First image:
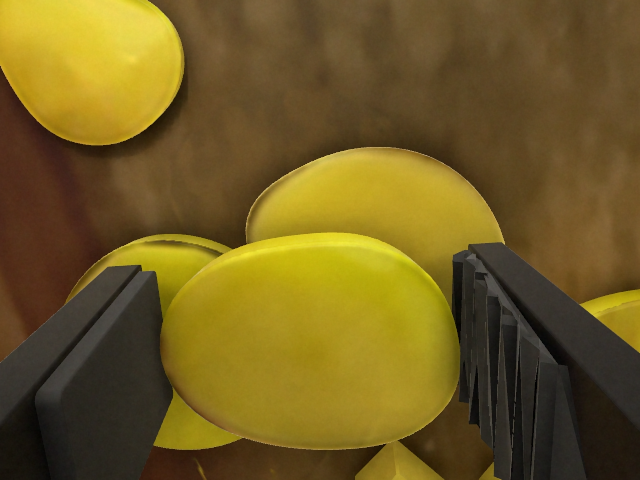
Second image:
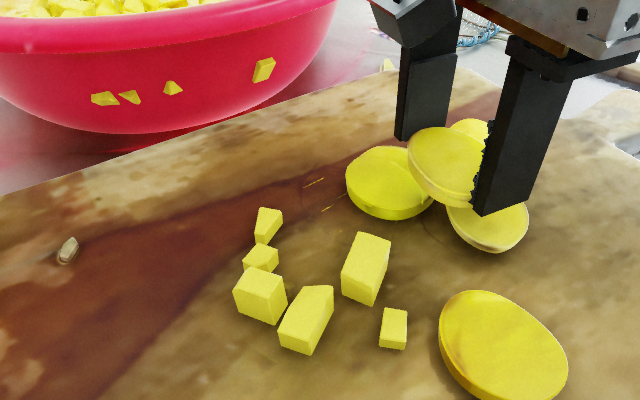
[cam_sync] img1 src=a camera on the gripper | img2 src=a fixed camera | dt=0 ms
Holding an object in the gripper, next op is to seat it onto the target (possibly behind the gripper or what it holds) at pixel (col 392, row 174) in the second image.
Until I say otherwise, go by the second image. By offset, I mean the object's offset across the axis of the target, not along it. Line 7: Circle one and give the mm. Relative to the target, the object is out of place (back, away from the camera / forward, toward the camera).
Forward, toward the camera, 16.5 mm

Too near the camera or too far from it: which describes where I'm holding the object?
Too near the camera.

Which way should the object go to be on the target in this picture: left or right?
left
